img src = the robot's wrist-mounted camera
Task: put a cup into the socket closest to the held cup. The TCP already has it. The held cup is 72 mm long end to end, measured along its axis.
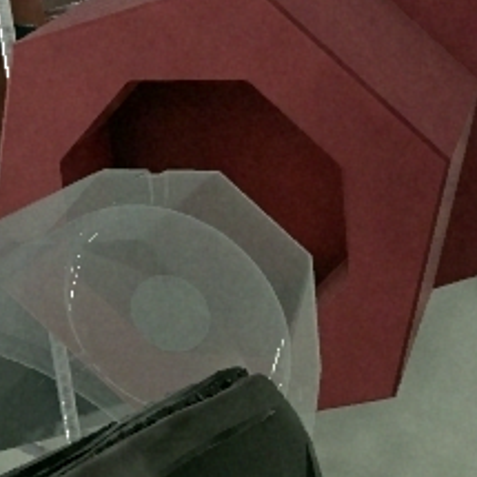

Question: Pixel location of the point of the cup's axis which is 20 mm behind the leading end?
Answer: (131, 367)
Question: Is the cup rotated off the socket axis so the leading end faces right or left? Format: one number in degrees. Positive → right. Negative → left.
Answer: 0
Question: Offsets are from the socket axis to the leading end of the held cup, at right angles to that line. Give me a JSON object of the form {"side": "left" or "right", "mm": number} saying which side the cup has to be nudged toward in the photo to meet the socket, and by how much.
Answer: {"side": "left", "mm": 5.9}
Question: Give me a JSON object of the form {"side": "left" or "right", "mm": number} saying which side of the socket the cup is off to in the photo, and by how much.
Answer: {"side": "right", "mm": 5.9}
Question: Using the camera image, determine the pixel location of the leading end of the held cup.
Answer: (175, 305)
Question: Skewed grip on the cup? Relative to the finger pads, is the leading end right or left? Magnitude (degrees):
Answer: 3° right
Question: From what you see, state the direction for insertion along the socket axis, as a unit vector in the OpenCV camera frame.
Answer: [0.29, -0.27, 0.92]
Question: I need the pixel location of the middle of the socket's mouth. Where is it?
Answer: (201, 221)
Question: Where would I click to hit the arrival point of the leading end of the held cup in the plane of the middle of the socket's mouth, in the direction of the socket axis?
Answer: (233, 225)
